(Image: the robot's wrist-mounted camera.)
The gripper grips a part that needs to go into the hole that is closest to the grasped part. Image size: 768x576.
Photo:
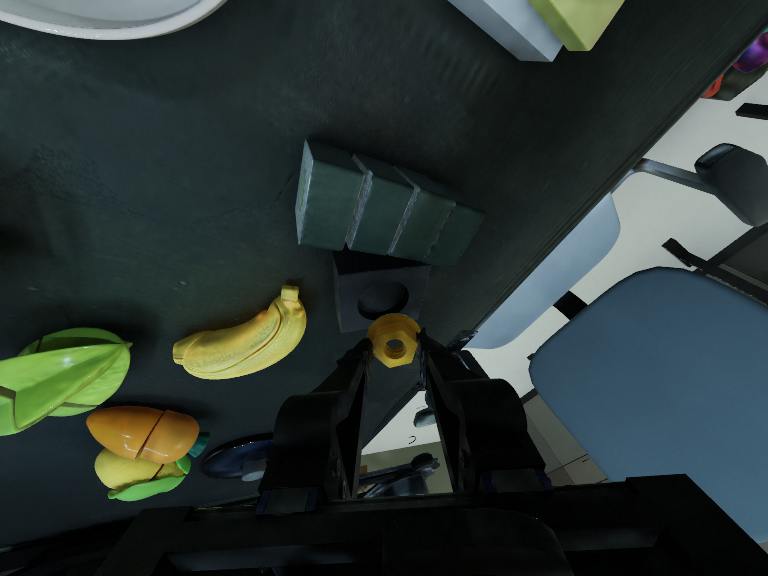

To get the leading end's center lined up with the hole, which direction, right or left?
right
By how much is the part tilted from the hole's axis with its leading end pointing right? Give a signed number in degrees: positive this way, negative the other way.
9
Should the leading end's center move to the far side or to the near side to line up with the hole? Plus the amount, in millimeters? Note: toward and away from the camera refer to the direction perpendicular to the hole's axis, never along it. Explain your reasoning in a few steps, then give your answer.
Leading end at [394, 337], hole at [383, 302]
Gap along the axis ≈ 24.1 mm
Pushed straight in, it lands at [383, 310]
Its miss has a component of 7.5 px to the far side
Scale that way ≈ 0.96 px/mm
Offset = 7.5 / 0.96 = 7.8 mm
=> 7.8 mm to the near side
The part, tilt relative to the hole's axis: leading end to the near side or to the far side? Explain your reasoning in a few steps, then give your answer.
Leading end at [394, 337]
10 mm back along its center line: [394, 346]
If it were straight, that would be at [399, 351]
The difference has a component of 3.9 px to the near side
At about 0.9 px/mm, that's 3.9 / 0.9 = 4.3 mm
Its back end leans asin(4.3 / 10) = 25° that way, so its leading end points to the far side
=> far side
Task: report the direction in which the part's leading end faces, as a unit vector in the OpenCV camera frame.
[-0.01, -0.35, 0.94]
